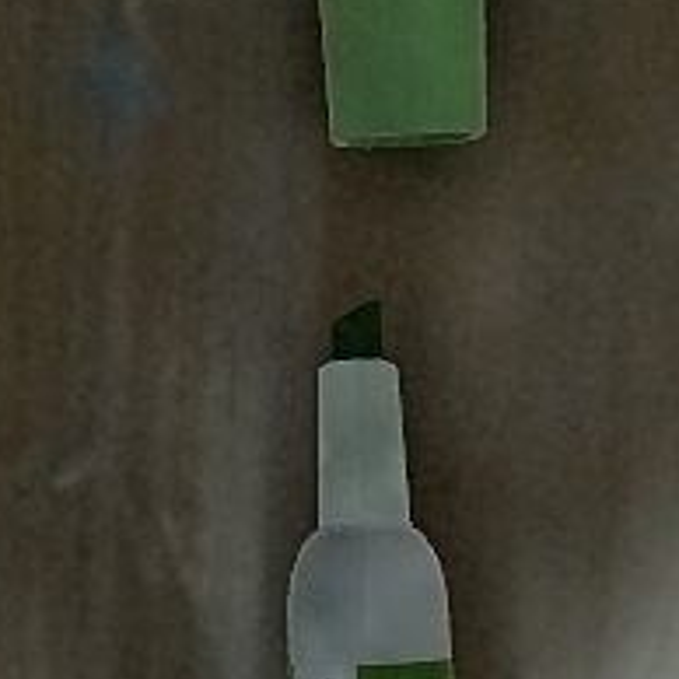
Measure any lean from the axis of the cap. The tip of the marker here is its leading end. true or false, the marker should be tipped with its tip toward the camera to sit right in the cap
true
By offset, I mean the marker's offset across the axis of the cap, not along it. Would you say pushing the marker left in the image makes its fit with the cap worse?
Yes
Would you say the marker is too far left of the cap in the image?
Yes
